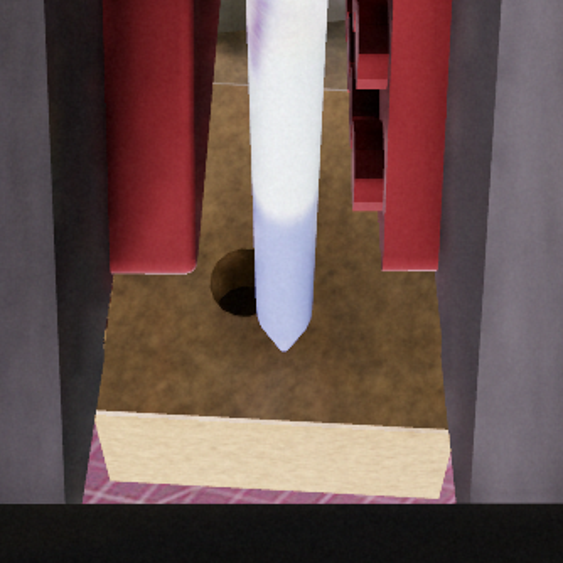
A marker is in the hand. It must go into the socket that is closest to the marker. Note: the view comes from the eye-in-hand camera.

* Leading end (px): [284, 345]
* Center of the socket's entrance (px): [244, 282]
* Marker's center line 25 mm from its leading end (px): [284, 283]
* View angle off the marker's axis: 16°
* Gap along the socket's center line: 2.6 mm
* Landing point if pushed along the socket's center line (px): [284, 351]
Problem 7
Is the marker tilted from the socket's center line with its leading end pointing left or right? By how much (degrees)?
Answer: 0°
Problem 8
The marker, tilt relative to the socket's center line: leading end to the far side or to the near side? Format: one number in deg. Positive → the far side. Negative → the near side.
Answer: 3
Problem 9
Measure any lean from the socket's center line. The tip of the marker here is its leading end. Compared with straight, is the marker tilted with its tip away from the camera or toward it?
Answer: It's tilted with its tip away from the camera.
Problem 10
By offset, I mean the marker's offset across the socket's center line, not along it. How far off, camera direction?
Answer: 9.7 mm too close to the camera.
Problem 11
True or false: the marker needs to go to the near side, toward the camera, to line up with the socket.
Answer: False
